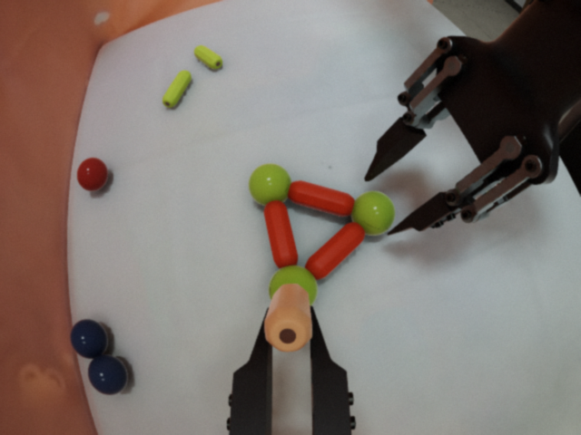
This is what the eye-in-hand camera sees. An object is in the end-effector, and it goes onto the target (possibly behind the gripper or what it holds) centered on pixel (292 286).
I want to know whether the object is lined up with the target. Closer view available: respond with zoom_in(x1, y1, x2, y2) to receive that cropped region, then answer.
zoom_in(240, 220, 340, 320)
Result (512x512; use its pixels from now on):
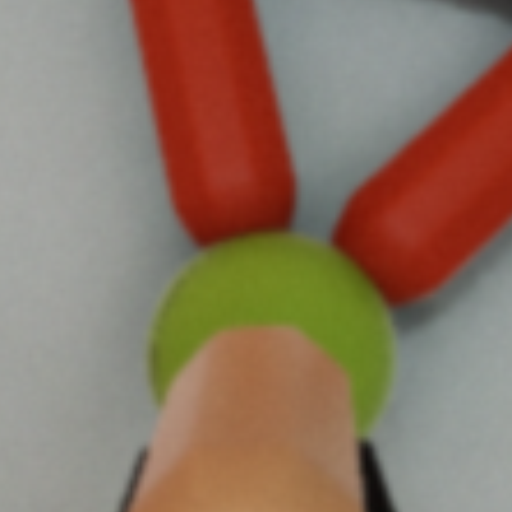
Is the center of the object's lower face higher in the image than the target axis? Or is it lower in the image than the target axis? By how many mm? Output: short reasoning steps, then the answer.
Bottom at [269, 335], target at [267, 342]
Gap along the axis ≈ 8.2 mm
Pushed straight on, it lands at [271, 343]
Its miss has a component of 1.3 px toward the bottom of the picture
Scale that way ≈ 7.88 px/mm
Offset = 1.3 / 7.88 = 0.2 mm
So: lower, 0.2 mm
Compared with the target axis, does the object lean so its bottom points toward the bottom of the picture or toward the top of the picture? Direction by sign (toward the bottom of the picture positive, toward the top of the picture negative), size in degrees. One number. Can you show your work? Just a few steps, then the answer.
Bottom at [269, 335]
50 mm back along its center line: [255, 471]
If it were straight, that would be at [252, 264]
The difference has a component of 204.1 px toward the bottom of the picture
At about 11.45 px/mm, that's 204.1 / 11.45 = 17.8 mm
Its top leans asin(17.8 / 50) = 21° that way, so its bottom points toward the top of the picture
So: -21
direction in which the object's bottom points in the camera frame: [0.03, 0.00, 1.00]
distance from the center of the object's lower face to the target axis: 0.5 mm
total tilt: 21°
